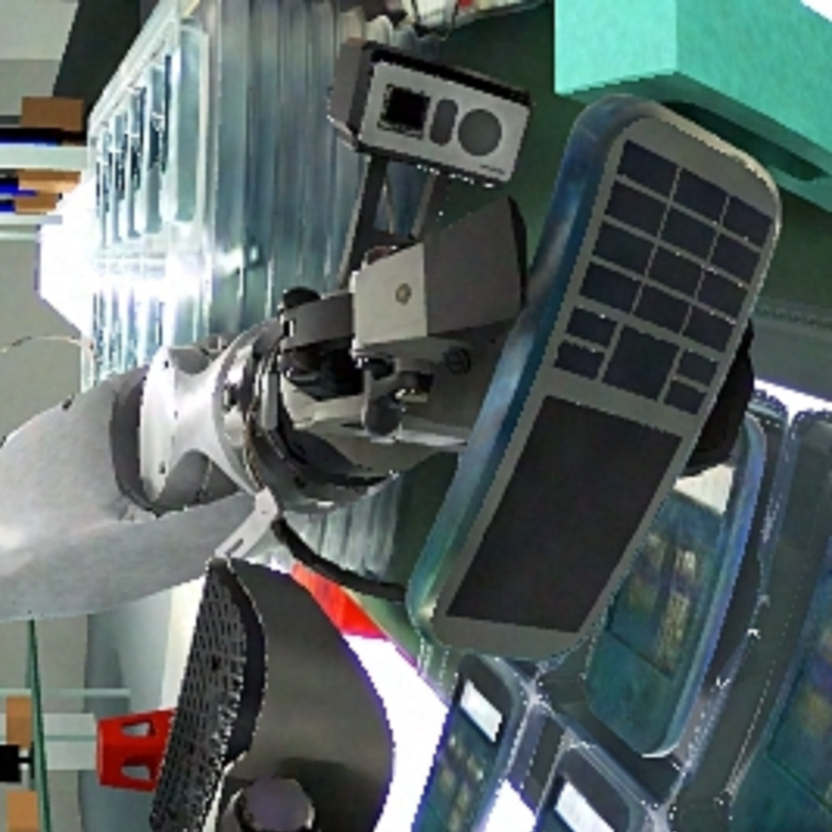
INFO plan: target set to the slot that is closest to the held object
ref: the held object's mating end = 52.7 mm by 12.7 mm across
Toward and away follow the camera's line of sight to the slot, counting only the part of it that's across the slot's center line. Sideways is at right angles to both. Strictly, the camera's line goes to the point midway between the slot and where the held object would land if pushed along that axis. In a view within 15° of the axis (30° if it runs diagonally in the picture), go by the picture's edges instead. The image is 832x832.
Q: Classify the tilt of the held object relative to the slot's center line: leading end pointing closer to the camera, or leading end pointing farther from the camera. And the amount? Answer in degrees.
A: 7° closer

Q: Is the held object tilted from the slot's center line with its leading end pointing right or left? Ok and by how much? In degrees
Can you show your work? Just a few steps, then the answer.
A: Leading end at [698, 127]
50 mm back along its center line: [623, 355]
If it were straight, that would be at [673, 379]
The difference has a component of 55.6 px left
At about 4.74 px/mm, that's 55.6 / 4.74 = 11.7 mm
Its tail end leans asin(11.7 / 50) = 14° that way, so its leading end points right
So: 14° right

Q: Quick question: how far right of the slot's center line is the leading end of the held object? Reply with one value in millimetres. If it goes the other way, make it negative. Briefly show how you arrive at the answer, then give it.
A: Leading end at [698, 127], slot at [751, 144]
Gap along the axis ≈ 3.5 mm
Pushed straight in, it lands at [699, 110]
Its miss has a component of 53.6 px left
Scale that way ≈ 4.69 px/mm
Offset = 53.6 / 4.69 = 11.4 mm
So: -11.4
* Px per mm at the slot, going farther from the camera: 1.1
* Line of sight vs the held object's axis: 83°
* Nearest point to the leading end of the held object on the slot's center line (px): [750, 160]
